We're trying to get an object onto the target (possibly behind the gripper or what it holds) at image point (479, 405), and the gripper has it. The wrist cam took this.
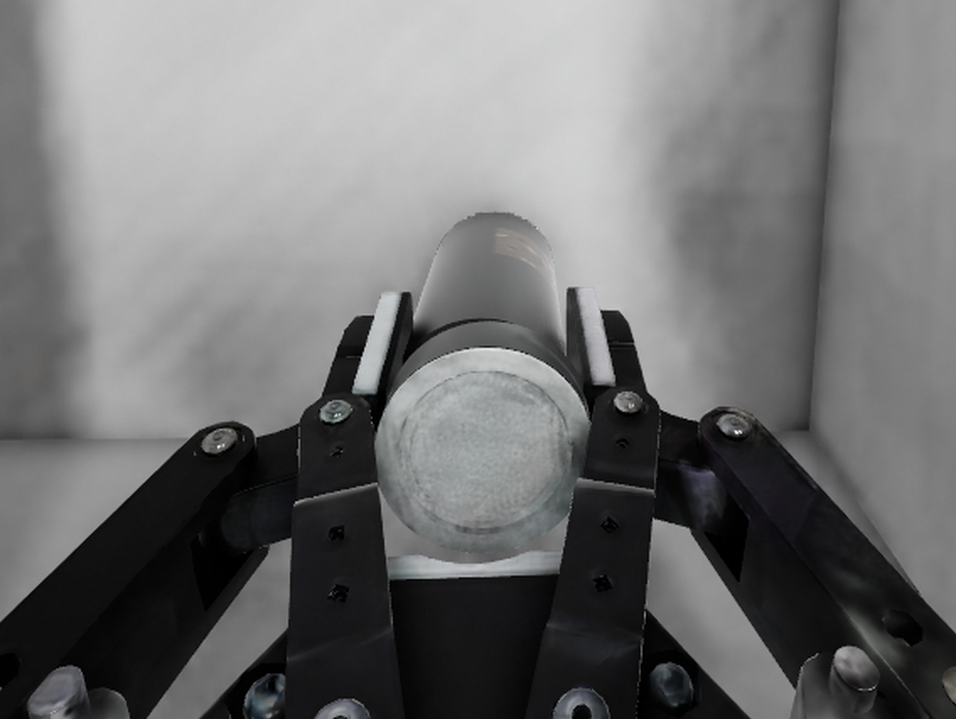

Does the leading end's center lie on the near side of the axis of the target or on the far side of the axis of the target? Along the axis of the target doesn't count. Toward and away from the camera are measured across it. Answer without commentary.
near side
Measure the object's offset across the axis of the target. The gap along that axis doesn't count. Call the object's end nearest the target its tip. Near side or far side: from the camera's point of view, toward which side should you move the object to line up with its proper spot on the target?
Far side
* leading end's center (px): [487, 417]
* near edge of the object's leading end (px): [497, 320]
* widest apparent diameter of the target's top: 184 px
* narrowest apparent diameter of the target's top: 168 px
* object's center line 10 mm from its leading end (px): [484, 445]
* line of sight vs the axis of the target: 30 degrees
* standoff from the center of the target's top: 13 mm
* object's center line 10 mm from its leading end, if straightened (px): [484, 446]
